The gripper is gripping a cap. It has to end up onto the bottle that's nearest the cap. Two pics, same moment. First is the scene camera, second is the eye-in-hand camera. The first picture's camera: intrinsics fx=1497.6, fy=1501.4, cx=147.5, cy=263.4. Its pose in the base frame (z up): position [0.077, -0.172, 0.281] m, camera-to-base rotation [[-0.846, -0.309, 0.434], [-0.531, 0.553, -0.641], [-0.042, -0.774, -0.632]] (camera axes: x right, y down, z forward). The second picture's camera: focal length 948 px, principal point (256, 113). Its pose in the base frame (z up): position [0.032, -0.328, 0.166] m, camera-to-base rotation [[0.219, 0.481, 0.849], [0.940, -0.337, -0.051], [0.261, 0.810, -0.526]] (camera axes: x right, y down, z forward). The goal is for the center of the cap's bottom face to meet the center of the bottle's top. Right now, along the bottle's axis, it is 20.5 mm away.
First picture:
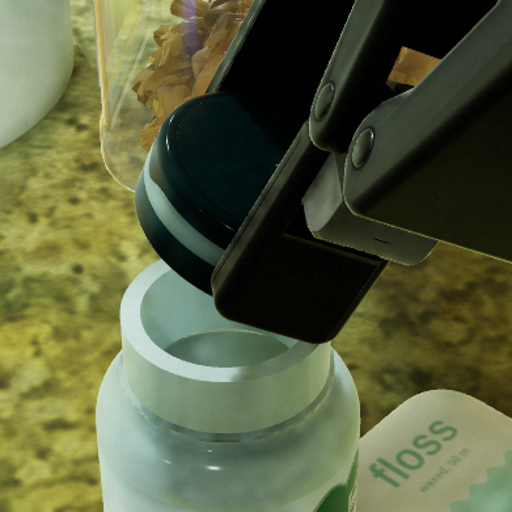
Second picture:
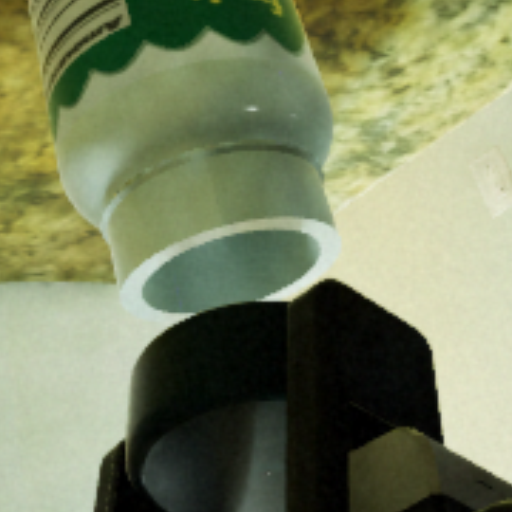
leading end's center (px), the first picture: (246, 228)
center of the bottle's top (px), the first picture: (225, 308)
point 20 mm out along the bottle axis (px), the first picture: (224, 220)
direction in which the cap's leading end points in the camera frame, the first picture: [-0.32, 0.69, 0.65]
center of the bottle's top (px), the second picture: (233, 275)
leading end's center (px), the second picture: (263, 384)
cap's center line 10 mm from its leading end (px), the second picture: (266, 443)
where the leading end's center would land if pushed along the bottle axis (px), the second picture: (230, 264)
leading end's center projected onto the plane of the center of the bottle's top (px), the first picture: (246, 319)
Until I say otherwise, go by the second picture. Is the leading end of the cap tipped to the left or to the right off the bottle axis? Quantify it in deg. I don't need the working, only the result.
10.3° right
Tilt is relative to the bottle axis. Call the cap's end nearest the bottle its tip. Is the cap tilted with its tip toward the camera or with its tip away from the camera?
It's tilted 18.7° with its tip away from the camera.
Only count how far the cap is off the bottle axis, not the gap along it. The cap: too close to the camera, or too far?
Too close
